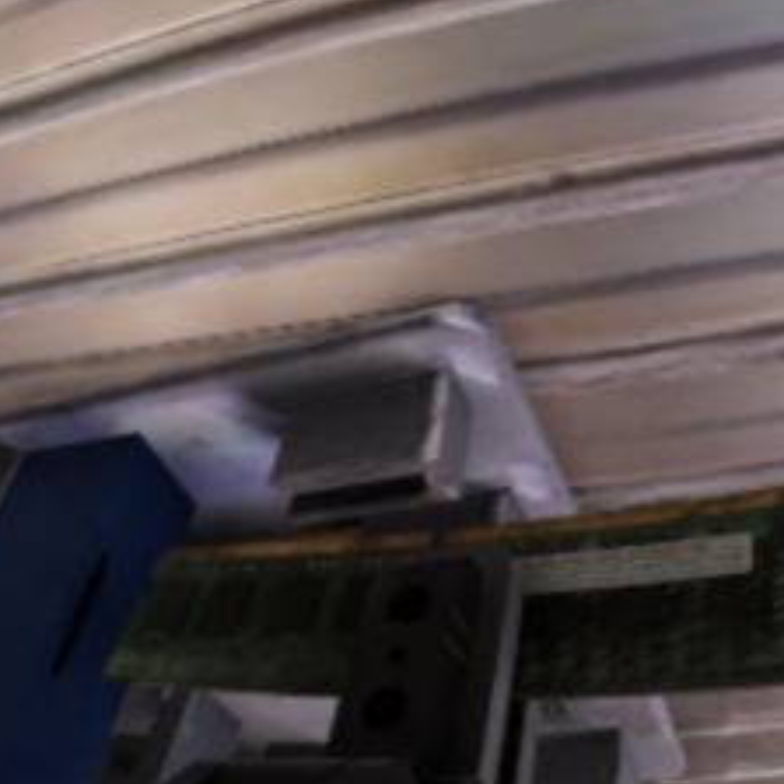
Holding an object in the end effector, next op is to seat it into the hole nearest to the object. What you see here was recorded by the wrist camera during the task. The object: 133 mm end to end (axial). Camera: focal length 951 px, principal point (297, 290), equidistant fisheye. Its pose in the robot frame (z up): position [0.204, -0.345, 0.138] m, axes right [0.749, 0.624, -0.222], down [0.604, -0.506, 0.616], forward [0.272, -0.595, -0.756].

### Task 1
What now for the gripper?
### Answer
Swing the object's rear end 2.9 deg up in the image and 6.9 deg farther from the camera, pivoting on its leading end. Then slide it straight in.
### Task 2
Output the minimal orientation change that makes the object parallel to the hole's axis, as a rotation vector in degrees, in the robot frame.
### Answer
[-6, 3, -4]
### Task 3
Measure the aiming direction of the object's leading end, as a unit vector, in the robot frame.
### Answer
[-0.33, -0.94, -0.11]
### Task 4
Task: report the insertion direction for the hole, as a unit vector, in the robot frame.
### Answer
[-0.40, -0.92, 0.00]
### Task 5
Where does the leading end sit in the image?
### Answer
(135, 612)
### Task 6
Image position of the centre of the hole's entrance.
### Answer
(81, 613)
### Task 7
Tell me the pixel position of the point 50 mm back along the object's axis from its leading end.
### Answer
(357, 612)
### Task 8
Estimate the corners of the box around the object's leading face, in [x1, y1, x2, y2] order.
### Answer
[100, 548, 168, 681]
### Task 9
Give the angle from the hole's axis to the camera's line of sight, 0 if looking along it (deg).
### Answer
48.0 deg
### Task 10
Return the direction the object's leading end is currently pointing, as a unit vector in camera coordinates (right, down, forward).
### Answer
[-0.81, 0.21, 0.55]
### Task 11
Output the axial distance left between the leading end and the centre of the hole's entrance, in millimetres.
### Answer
14.1 mm
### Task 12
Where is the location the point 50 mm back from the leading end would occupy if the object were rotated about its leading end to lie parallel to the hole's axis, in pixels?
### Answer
(374, 595)
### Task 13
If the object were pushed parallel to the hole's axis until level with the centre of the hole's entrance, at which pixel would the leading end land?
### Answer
(81, 614)
